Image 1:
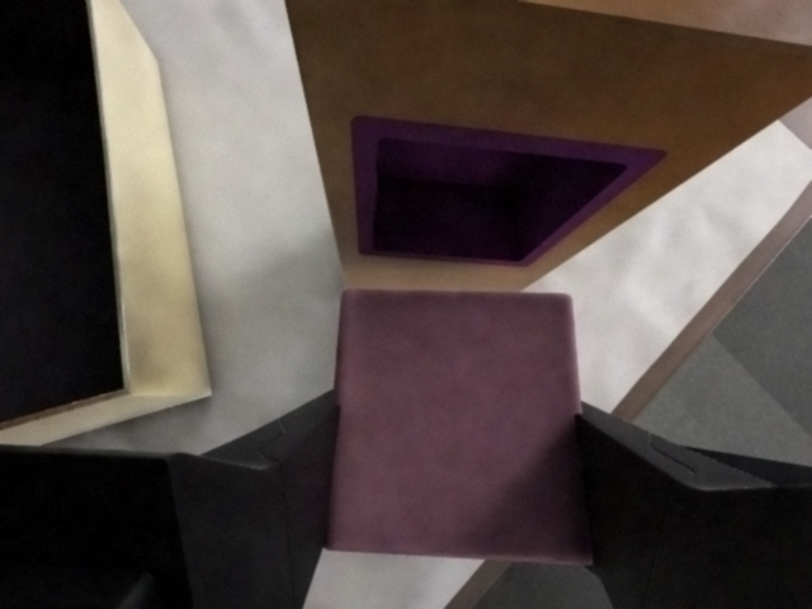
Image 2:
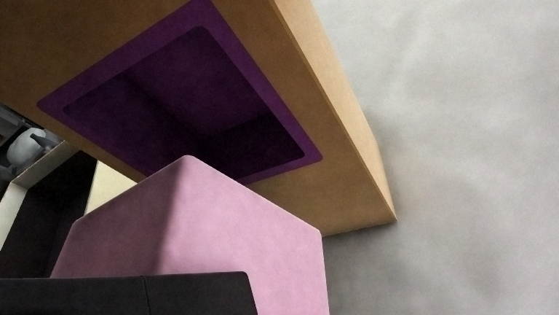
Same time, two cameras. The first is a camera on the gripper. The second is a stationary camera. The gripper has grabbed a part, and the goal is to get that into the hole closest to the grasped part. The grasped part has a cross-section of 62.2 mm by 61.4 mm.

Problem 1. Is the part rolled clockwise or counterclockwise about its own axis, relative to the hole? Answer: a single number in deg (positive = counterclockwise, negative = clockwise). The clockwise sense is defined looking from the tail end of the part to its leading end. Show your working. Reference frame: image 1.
Across its leading end, its midline runs from (360, 311) to (534, 315)
Matched to the hole, that would run from (359, 308) to (529, 317)
So it's rolled about 9° counterclockwise
Answer: 9
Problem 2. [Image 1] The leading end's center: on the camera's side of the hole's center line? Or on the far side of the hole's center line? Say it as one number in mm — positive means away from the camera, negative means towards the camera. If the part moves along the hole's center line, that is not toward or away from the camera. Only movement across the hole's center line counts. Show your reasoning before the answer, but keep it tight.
Image 1: leading end at (446, 313), hole at (470, 218)
Image 2: leading end at (203, 224), hole at (193, 135)
Let g be the gap along the axis, d the offset away from image 1's camera, and s the offset to the right in image 1
s ≈ -7.9 mm
In image 1 it looks 31.9 mm out along the axis: 0.87 g + 0.49 d + 0.02 s = 31.9
In image 2 it looks 10.5 mm across the axis (right is positive): 0.91 d + 0.42 s = 10.5
Solving: g = 28.3 mm, d = 15.2 mm
Answer: 15.2
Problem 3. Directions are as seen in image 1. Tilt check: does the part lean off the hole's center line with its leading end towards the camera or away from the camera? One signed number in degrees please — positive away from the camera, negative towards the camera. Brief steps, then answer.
If it were straight, the part would be seen about 76° from end-on
It's seen about 78° from end-on
Its tail end leans 78 - 76 = 2° away from the camera, so its leading end points towards the camera
Answer: -2
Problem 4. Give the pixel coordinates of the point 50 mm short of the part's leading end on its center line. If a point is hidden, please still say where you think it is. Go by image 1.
(445, 467)
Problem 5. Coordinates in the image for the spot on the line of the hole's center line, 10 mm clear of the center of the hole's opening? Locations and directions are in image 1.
(470, 246)
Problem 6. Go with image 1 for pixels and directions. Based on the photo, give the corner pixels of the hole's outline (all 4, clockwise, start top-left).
(376, 136), (632, 164), (520, 261), (372, 250)
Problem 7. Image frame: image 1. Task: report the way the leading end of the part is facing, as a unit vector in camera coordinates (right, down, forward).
[0.03, -0.97, 0.23]
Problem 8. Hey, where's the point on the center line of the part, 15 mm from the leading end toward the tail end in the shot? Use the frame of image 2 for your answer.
(197, 268)
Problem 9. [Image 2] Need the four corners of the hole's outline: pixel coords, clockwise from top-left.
(59, 109), (201, 22), (306, 156), (189, 195)
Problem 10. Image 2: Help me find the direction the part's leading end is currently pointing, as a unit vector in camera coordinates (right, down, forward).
[-0.02, -0.80, 0.60]
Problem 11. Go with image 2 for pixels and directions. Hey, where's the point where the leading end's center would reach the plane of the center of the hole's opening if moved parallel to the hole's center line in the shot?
(214, 161)
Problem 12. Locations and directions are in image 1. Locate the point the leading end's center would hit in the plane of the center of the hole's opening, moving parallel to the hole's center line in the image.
(447, 239)
